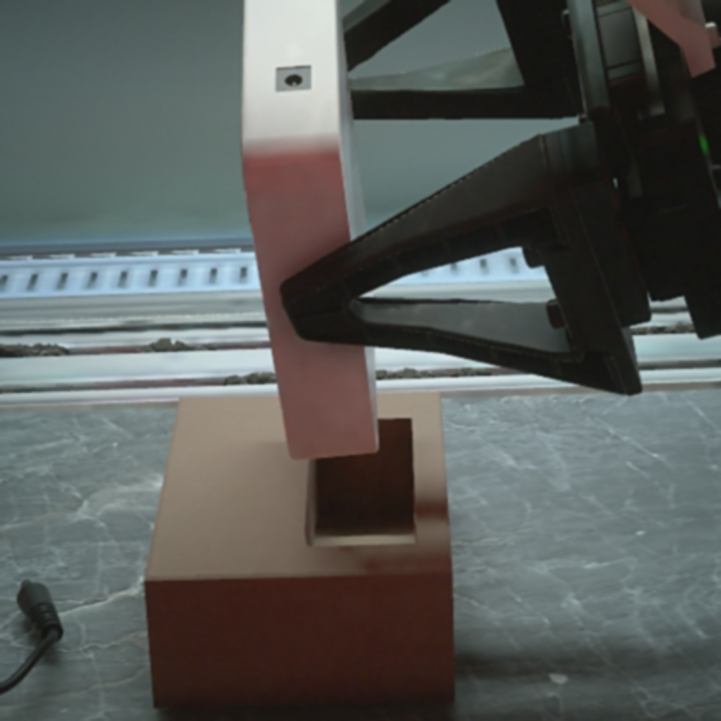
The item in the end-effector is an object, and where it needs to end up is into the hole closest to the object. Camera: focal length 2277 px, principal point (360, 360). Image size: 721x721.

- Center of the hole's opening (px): (360, 478)
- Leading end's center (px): (333, 372)
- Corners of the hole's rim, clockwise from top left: (311, 420), (411, 417), (416, 543), (303, 546)
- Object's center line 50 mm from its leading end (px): (313, 231)
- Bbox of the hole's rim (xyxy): [303, 417, 416, 546]
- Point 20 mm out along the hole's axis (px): (358, 407)
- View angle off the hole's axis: 64°
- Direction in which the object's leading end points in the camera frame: [0.09, 0.70, 0.71]
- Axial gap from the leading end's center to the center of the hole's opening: 24.3 mm
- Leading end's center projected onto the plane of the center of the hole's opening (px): (336, 457)
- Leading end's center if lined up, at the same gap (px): (357, 392)
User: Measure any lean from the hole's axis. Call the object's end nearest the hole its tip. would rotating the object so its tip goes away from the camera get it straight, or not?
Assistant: no
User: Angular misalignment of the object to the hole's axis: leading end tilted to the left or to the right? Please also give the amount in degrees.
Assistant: Right, 4°
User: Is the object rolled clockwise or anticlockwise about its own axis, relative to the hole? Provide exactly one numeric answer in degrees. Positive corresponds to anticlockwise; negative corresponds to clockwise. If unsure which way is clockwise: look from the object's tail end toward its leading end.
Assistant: 0
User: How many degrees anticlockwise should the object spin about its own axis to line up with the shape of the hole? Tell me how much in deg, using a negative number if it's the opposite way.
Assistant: 0
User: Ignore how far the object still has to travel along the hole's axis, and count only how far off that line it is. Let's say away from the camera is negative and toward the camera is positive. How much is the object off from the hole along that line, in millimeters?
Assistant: -13.3 mm
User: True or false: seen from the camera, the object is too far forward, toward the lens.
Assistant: False
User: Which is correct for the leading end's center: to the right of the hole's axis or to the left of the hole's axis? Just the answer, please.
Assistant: Left
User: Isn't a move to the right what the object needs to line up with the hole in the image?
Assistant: Yes
